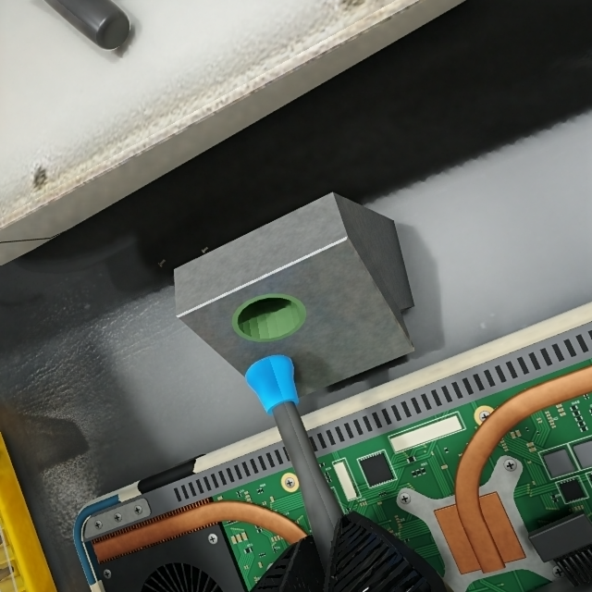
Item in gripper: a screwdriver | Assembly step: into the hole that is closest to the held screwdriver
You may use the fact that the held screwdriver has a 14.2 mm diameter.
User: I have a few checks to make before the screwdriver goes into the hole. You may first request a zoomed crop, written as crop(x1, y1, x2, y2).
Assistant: crop(110, 220, 420, 530)
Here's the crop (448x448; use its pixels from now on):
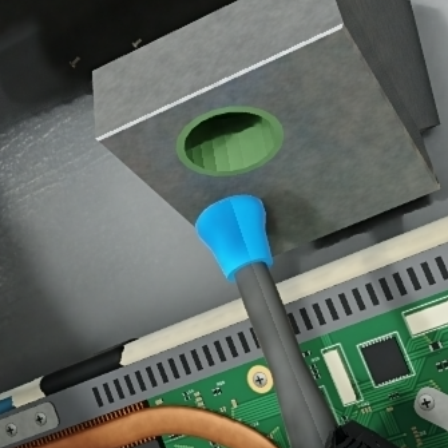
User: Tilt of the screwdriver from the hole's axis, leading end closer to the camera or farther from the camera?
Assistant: closer
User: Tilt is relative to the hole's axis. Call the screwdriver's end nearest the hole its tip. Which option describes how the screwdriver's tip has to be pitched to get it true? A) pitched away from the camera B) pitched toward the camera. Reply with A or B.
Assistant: A
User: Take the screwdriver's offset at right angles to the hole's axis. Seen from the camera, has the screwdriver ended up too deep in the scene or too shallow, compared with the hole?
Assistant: Too deep
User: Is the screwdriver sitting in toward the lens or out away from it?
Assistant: out
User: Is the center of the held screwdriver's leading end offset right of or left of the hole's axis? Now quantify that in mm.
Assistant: 3.0 mm left
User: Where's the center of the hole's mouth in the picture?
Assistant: (230, 142)
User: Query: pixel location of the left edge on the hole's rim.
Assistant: (184, 150)
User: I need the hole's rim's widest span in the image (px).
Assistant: 92
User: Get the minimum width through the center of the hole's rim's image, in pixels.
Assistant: 58
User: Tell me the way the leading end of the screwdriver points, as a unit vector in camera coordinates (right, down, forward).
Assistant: [-0.36, -0.80, 0.49]
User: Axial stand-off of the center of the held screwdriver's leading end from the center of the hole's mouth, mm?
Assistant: 8.3 mm
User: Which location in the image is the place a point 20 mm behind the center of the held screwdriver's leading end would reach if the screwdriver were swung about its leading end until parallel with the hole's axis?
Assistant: (242, 297)
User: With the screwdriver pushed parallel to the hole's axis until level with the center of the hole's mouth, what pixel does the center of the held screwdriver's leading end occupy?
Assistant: (221, 178)
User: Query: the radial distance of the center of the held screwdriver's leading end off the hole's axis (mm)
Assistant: 11.8
